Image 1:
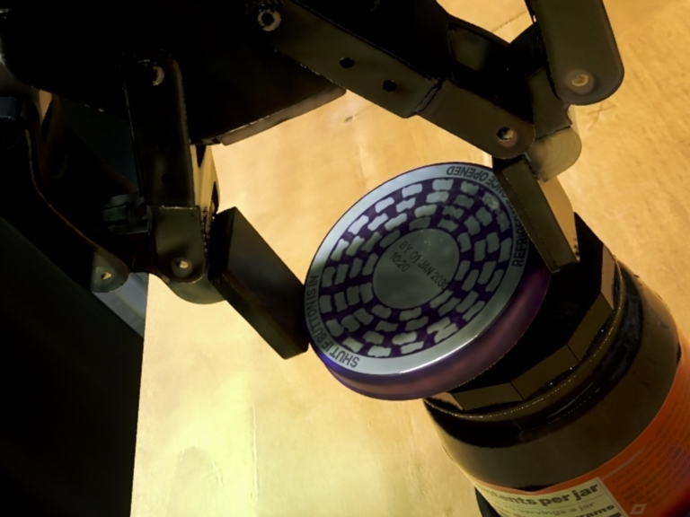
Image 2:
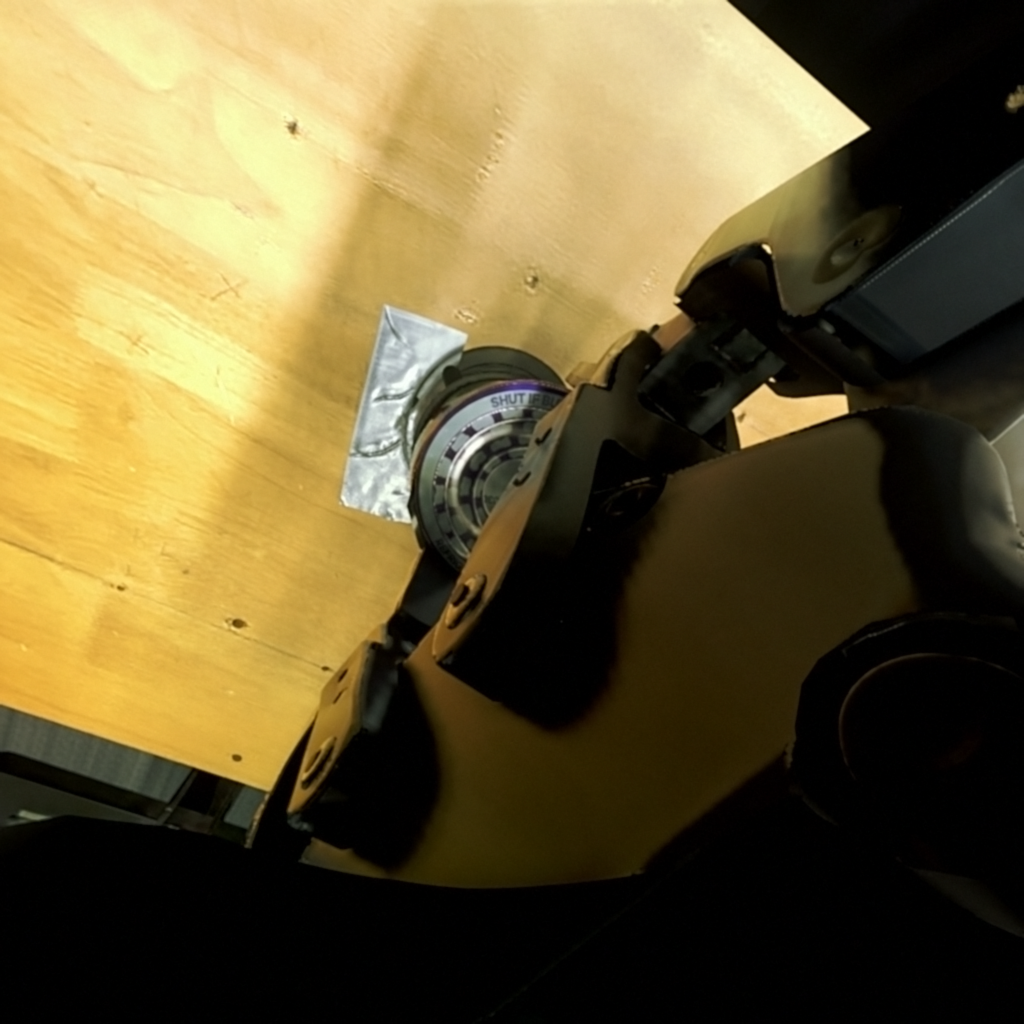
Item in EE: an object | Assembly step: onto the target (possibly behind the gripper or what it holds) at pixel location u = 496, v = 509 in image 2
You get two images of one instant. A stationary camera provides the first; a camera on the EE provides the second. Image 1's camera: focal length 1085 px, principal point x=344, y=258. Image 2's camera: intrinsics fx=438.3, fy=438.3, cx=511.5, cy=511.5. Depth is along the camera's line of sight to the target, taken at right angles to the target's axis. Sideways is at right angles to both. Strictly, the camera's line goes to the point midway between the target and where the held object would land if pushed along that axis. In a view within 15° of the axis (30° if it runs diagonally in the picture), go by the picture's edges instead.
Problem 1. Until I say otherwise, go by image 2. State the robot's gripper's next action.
Swing the object's rear end 7.3 degrees right and 3.6 degrees farther from the camera, pivoting on its leading end. Move the object 9.8 mm left and 8.3 mm farther from the camera. Then slide it straight on.
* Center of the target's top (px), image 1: x=492, y=294
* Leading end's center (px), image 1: x=428, y=283
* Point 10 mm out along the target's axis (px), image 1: x=473, y=269
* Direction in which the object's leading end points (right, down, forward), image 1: [0.49, 0.55, 0.68]
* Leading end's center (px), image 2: x=525, y=492
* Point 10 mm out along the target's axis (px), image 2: x=497, y=520
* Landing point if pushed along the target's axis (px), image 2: x=523, y=483
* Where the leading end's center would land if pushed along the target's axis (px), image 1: x=447, y=308
